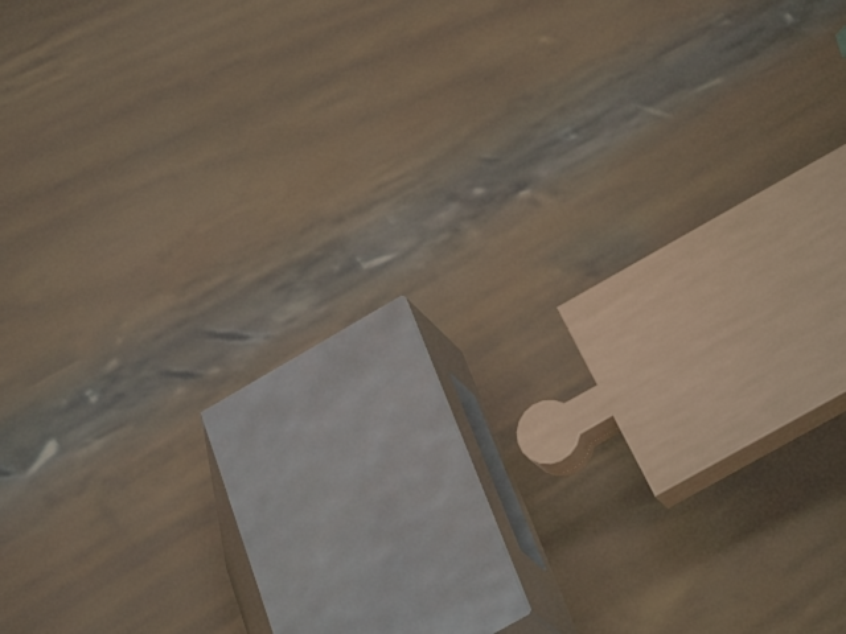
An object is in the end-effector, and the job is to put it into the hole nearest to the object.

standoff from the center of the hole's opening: 7.0 mm
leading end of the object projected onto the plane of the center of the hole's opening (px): (493, 472)
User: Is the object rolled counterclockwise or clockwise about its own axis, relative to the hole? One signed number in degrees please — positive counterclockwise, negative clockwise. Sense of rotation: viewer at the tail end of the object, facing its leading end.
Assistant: +13
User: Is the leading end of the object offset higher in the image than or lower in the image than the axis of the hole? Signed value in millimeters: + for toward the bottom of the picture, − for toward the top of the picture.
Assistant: +0.2
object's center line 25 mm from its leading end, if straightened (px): (650, 384)
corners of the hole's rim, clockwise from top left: (447, 369), (474, 395), (547, 573), (520, 550)
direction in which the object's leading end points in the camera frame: [-0.86, 0.49, 0.14]
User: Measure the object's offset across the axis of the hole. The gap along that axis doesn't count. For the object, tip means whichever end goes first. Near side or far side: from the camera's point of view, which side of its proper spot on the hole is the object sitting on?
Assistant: Near side
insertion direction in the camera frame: [-0.85, 0.49, 0.20]
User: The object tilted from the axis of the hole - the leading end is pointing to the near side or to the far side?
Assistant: near side
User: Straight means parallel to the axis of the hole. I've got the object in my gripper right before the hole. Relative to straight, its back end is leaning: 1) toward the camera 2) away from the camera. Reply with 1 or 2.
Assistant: 2
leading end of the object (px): (527, 453)
